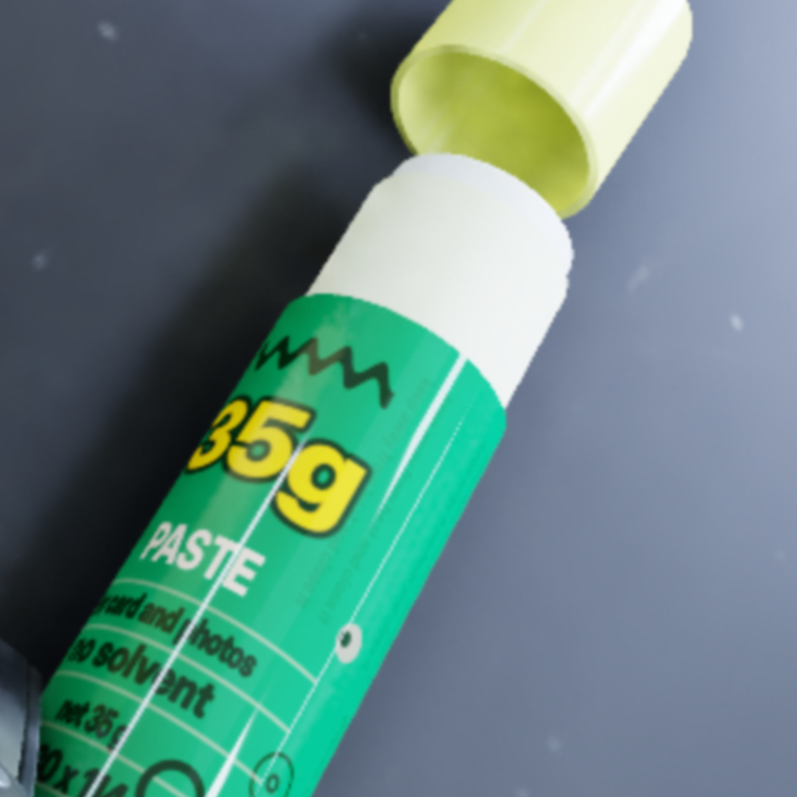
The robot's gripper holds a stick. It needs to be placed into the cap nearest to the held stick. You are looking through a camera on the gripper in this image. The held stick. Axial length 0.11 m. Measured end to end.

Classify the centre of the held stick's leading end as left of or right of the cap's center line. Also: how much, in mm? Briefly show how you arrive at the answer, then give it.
Leading end at (481,219), cap at (490,137)
Gap along the axis ≈ 12.8 mm
Pushed straight in, it lands at (528,153)
Its miss has a component of 40.3 px right
Scale that way ≈ 7.76 px/mm
Offset = 40.3 / 7.76 = 5.2 mm
Answer: Right, 5.2 mm
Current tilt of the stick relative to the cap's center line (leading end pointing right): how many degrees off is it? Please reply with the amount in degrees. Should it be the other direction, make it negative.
-5
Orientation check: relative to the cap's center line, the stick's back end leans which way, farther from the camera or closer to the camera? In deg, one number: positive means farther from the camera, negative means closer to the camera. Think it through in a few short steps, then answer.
If it were straight, the stick would be seen about 54° from end-on
It's seen about 58° from end-on
Its back end leans 58 - 54 = 4° farther from the camera, so its leading end points closer to the camera
Answer: 4
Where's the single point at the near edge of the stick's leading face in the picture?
(516,174)
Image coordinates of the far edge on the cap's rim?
(454,188)
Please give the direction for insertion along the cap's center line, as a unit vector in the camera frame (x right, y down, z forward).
[0.56, -0.67, 0.48]
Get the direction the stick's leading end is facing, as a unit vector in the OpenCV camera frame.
[0.51, -0.74, 0.44]
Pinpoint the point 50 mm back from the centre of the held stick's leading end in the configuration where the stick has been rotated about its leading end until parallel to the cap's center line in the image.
(267,518)
